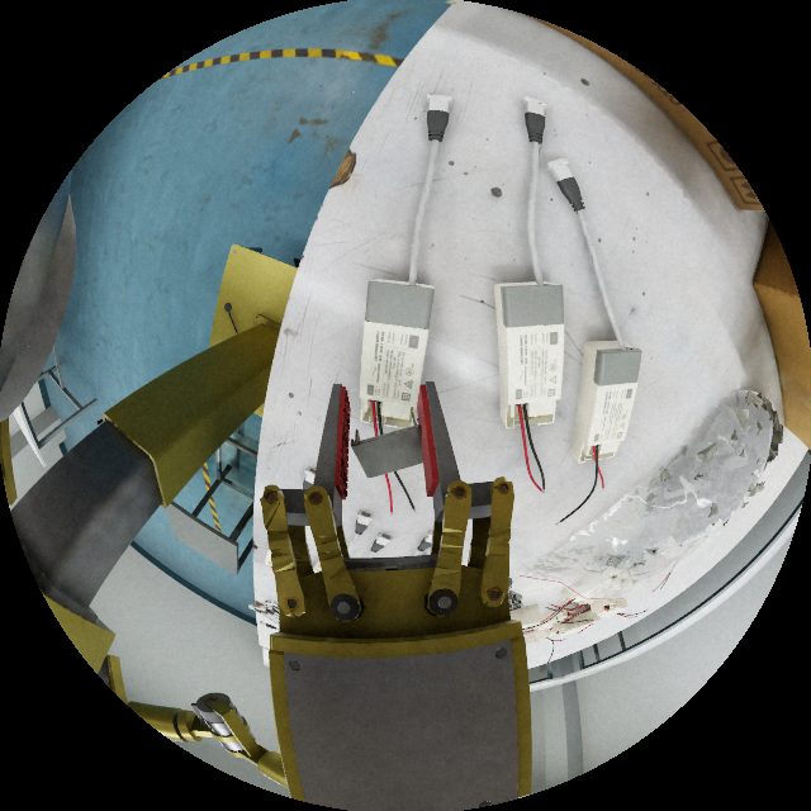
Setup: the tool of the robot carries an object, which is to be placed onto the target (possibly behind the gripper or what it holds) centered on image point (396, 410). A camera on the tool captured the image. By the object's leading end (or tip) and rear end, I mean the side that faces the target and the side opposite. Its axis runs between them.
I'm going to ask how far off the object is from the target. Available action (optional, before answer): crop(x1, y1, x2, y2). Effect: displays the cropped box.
crop(330, 360, 460, 490)
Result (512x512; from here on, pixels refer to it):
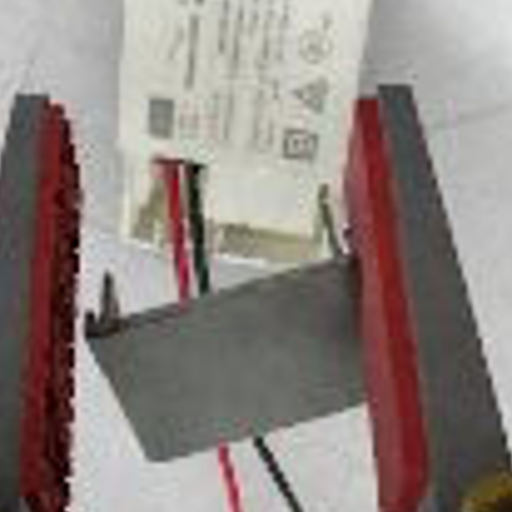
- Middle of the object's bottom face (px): (237, 297)
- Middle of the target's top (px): (261, 198)
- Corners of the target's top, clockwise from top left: (208, 158), (321, 174), (313, 237), (203, 221)
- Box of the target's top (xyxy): [203, 158, 321, 237]
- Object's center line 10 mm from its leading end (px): (240, 334)
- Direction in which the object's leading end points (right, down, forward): [-0.08, -0.45, 0.89]
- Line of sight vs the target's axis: 30°
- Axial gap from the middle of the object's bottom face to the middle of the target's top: 31 mm
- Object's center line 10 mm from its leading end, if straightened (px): (228, 335)

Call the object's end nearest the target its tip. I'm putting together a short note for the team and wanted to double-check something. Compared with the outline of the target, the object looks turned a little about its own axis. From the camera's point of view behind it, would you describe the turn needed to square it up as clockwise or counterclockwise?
Clockwise

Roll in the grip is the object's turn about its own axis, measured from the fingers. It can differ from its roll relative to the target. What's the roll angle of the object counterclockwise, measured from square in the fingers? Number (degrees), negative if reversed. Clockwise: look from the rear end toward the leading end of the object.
+18

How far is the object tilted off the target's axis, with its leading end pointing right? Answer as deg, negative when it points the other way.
-9

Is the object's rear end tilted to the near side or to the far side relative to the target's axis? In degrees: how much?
4° to the near side

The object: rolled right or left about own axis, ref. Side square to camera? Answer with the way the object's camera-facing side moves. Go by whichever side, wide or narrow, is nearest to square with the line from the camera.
Left
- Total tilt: 10°
